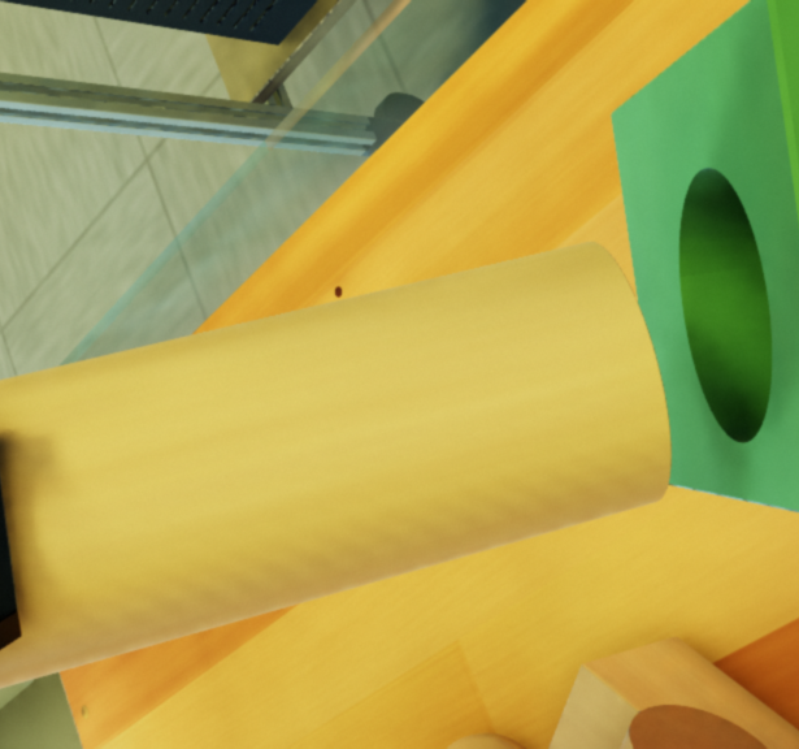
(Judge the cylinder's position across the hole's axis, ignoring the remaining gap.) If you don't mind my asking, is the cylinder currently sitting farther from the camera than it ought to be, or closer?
farther

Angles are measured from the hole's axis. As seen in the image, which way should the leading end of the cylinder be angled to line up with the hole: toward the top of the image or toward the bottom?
bottom

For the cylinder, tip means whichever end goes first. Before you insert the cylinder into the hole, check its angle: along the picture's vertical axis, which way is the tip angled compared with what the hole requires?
Up

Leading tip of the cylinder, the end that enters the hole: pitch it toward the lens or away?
Toward the lens

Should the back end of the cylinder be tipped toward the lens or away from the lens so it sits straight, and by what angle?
Away from the lens, 2°

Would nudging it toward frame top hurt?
No

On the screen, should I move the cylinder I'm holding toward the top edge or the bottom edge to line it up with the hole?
top

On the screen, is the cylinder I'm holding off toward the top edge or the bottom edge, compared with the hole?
bottom
